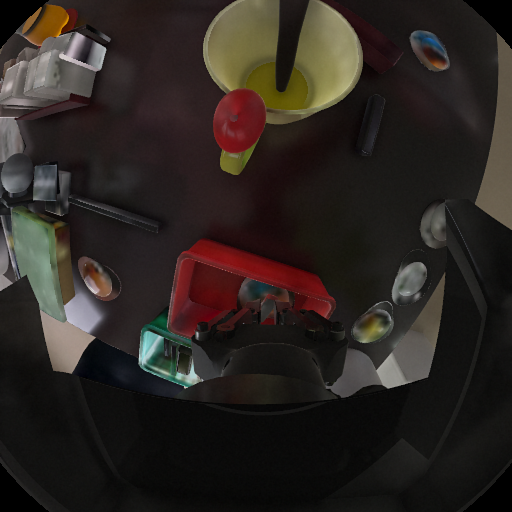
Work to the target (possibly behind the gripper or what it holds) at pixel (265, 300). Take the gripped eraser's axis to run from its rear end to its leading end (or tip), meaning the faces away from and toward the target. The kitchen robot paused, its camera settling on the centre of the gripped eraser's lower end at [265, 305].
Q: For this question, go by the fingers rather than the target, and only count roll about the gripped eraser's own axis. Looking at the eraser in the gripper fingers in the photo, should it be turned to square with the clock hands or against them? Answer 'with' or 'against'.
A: against
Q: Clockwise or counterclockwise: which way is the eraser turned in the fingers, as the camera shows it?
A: clockwise
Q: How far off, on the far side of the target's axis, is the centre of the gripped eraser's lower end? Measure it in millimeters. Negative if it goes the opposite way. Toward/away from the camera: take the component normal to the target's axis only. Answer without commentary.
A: 0.2
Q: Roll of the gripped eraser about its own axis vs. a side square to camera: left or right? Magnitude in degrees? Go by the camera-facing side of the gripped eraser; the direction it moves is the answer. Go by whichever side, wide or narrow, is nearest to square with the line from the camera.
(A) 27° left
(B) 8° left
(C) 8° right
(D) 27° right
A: D
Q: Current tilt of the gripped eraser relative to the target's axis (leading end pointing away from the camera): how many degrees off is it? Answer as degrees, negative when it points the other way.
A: -8
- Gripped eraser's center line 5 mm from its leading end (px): [265, 308]
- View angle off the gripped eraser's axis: 43°
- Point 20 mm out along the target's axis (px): [265, 311]
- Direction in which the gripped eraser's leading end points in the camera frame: [0.05, -0.51, 0.86]
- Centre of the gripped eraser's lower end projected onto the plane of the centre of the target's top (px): [265, 301]
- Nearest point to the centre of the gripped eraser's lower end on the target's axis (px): [265, 305]
